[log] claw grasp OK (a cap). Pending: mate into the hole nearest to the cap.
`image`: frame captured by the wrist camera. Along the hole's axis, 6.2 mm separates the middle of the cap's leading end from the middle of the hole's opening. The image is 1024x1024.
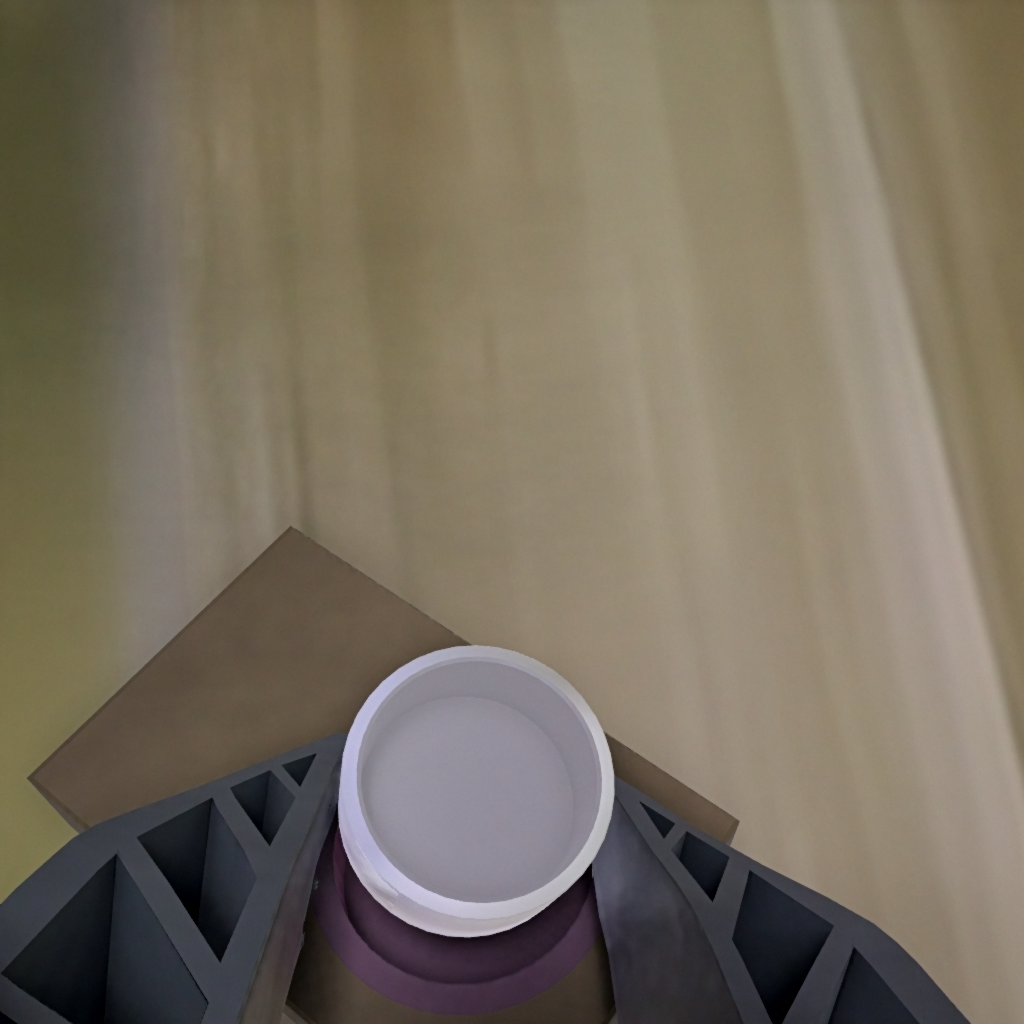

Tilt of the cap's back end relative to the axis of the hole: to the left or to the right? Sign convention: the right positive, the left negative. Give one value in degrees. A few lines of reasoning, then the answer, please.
Leading end at (464, 806)
10 mm back along its center line: (475, 784)
If it were straight, that would be at (458, 769)
The difference has a component of 14.5 px to the right
At about 9.76 px/mm, that's 14.5 / 9.76 = 1.5 mm
Its back end leans asin(1.5 / 10) = 9° that way, so its leading end points to the left
Answer: +9
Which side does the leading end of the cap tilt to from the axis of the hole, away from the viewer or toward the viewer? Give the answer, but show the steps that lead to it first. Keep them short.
Leading end at (464, 806)
10 mm back along its center line: (475, 784)
If it were straight, that would be at (458, 769)
The difference has a component of 16.1 px toward the viewer
At about 9.17 px/mm, that's 16.1 / 9.17 = 1.8 mm
Its back end leans asin(1.8 / 10) = 10° that way, so its leading end points away from the viewer
Answer: away
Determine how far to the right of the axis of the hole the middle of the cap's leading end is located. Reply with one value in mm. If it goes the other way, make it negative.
+0.6
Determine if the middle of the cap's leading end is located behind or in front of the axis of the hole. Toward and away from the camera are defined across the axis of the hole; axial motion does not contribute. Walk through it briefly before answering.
Leading end at (464, 806), hole at (464, 846)
Gap along the axis ≈ 6.2 mm
Pushed straight in, it lands at (466, 826)
Its miss has a component of 19.1 px away from the viewer
Scale that way ≈ 8.53 px/mm
Offset = 19.1 / 8.53 = 2.2 mm
Answer: behind
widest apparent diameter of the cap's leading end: 253 px
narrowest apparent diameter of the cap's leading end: 246 px
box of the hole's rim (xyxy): [333, 726, 595, 984]
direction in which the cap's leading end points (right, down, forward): [-0.16, 0.46, 0.88]
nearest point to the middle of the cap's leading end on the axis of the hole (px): (461, 826)
